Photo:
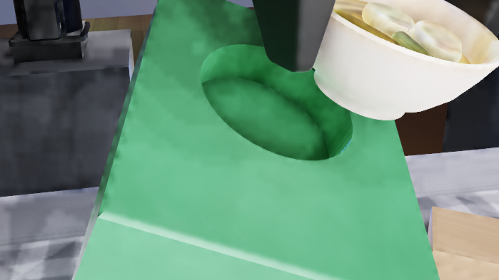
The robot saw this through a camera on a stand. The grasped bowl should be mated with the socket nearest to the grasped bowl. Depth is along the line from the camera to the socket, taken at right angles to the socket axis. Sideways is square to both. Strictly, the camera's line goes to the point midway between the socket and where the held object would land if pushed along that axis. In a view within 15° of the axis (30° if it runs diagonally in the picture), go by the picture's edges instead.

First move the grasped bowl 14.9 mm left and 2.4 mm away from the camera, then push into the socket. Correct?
Not yet. Tilt the grasped bowl's rear end 7° right and 5° toward the camera, pivoting on its leading end. Then make that move, and push it straight in.
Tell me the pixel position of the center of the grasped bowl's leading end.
(359,90)
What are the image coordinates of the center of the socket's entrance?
(277,97)
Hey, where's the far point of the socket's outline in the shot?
(303,63)
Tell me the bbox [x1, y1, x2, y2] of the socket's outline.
[200, 44, 352, 160]
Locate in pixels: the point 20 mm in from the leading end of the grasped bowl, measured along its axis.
(401,10)
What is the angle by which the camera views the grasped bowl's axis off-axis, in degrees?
65°
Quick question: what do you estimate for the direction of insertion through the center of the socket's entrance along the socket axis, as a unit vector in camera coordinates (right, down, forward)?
[-0.32, 0.70, 0.64]
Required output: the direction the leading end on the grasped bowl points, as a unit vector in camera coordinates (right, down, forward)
[-0.26, 0.80, 0.55]
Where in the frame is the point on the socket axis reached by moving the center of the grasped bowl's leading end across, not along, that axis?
(304,51)
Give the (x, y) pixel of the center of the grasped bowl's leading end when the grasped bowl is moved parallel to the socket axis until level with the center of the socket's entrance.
(327,134)
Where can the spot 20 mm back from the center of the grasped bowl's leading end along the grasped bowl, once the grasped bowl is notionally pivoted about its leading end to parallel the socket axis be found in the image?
(411,18)
